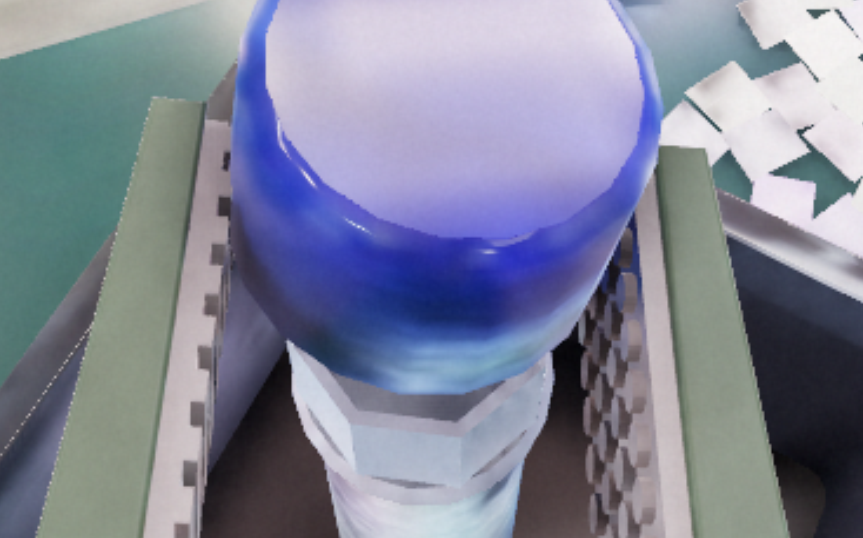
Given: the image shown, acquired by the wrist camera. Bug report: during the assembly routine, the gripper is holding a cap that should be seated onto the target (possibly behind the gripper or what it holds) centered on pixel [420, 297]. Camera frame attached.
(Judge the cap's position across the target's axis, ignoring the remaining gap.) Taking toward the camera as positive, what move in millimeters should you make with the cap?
-1.9 mm

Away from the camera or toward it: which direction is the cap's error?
Toward the camera.

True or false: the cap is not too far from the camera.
True

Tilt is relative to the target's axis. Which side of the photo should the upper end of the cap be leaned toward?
The left.

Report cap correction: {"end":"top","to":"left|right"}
{"end":"top","to":"left"}

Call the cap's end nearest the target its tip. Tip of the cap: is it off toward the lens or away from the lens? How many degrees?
Toward the lens, 5°

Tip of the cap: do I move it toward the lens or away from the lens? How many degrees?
Away from the lens, 5°
